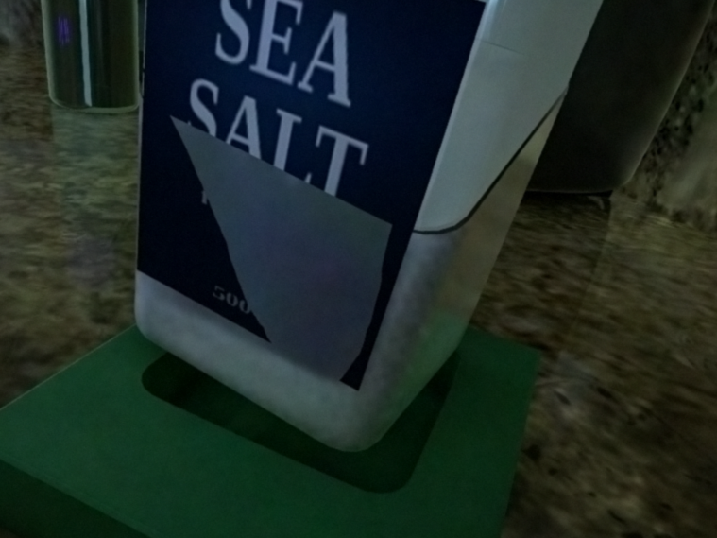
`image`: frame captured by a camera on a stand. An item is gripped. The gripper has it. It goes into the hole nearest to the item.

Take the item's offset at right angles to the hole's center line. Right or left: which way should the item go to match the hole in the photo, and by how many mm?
Right, 3.7 mm

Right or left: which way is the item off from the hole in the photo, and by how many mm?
Left, 3.7 mm

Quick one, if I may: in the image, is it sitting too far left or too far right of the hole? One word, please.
left

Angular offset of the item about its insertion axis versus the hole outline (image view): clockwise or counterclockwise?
clockwise

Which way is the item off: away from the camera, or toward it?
away

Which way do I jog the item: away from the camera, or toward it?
toward

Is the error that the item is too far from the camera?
Yes

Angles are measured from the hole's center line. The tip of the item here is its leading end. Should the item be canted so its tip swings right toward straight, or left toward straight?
Right
